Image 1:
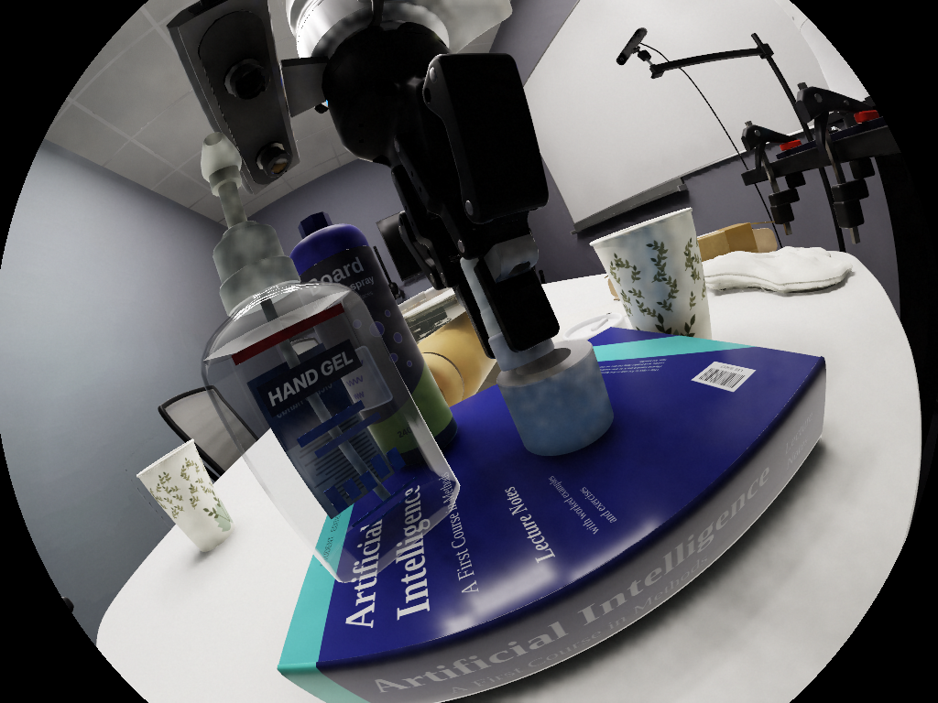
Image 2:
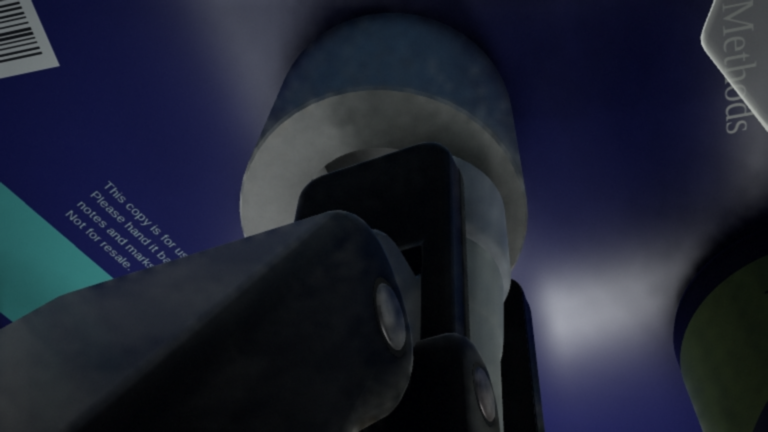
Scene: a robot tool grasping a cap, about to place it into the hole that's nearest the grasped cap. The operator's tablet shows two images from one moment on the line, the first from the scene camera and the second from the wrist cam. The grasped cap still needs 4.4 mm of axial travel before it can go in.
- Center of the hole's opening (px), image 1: (543, 360)
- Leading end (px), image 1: (528, 359)
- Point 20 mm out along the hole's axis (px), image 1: (526, 319)
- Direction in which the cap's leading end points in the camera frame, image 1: [0.41, 0.91, 0.01]
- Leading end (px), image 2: (420, 216)
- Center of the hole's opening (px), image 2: (382, 222)
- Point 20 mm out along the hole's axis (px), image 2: (372, 297)
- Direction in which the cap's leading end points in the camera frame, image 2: [0.04, -0.65, 0.76]
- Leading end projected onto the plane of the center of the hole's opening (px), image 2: (421, 201)
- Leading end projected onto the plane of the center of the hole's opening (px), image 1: (532, 368)
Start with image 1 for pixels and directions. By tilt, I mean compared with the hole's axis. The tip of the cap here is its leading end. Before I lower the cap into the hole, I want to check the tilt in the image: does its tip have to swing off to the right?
No
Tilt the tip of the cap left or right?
Left
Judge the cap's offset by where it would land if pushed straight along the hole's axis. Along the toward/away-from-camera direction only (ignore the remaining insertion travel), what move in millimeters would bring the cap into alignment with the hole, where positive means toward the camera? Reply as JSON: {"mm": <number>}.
{"mm": -4.3}
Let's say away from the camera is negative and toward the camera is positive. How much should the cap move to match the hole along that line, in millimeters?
-4.3 mm
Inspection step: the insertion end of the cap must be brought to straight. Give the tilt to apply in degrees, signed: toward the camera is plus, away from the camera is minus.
-10°
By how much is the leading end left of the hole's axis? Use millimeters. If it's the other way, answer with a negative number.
5.8
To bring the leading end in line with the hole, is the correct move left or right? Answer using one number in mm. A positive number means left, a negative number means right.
-5.8
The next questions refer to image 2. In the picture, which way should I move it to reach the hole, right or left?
left
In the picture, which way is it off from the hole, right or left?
right
